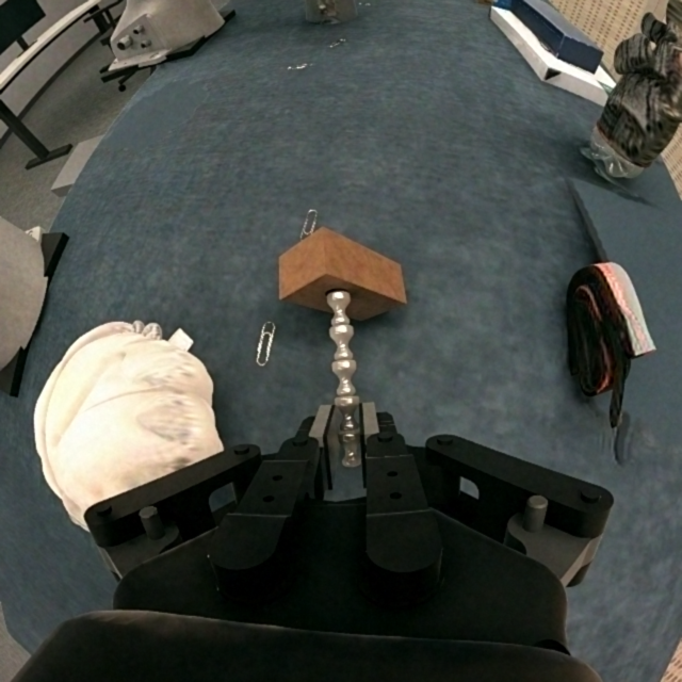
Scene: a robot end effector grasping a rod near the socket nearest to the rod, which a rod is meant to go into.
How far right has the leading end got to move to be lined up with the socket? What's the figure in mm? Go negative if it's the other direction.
-0.6
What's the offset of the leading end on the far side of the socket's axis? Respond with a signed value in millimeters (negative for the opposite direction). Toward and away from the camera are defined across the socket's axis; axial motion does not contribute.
-3.9
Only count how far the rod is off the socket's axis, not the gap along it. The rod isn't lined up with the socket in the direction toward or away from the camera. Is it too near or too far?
Too near
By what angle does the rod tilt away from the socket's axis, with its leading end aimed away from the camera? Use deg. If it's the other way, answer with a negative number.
-5.4
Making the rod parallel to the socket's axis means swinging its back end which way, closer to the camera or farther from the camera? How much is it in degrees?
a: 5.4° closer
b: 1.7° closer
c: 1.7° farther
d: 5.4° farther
a
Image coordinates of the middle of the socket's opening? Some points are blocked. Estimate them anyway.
x=336, y=293
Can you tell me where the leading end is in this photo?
x=338, y=294
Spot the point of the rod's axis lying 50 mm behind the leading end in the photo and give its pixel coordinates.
x=346, y=400
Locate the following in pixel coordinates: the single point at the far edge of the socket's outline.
x=337, y=297
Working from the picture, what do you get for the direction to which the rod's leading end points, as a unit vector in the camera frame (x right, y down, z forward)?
[-0.08, -0.98, 0.18]
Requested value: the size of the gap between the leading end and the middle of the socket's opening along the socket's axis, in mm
2.3 mm
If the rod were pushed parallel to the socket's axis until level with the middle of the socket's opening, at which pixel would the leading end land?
x=337, y=289
